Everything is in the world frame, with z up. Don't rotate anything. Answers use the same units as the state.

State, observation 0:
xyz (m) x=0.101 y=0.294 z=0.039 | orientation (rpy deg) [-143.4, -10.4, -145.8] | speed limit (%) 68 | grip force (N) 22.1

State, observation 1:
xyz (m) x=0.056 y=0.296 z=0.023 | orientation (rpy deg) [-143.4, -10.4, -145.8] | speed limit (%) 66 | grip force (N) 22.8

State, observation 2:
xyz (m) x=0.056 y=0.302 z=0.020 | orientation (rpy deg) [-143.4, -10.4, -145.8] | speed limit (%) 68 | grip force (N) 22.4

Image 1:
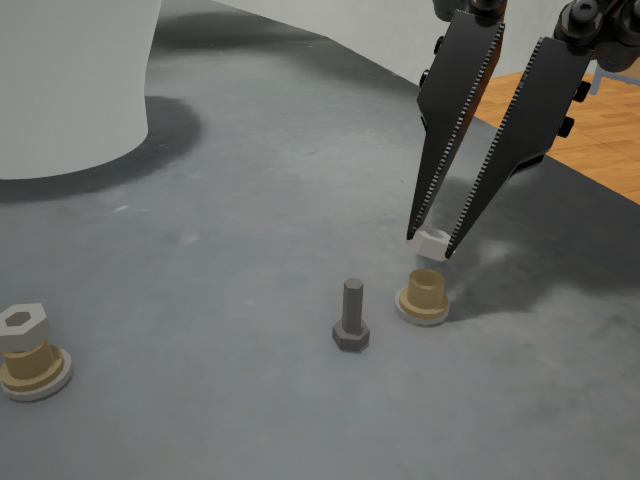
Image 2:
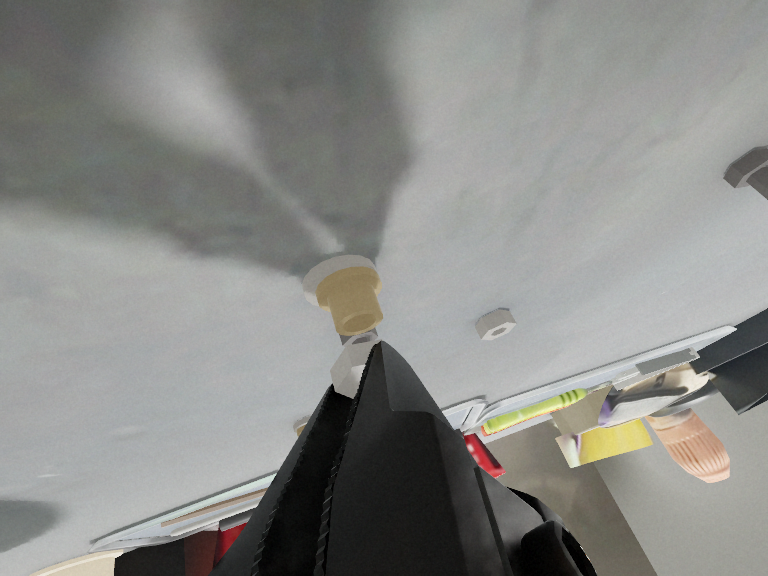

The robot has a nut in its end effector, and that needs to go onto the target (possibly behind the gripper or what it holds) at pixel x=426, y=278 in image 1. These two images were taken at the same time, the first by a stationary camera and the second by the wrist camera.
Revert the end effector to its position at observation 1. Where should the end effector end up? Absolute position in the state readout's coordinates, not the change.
x=0.056 y=0.296 z=0.023
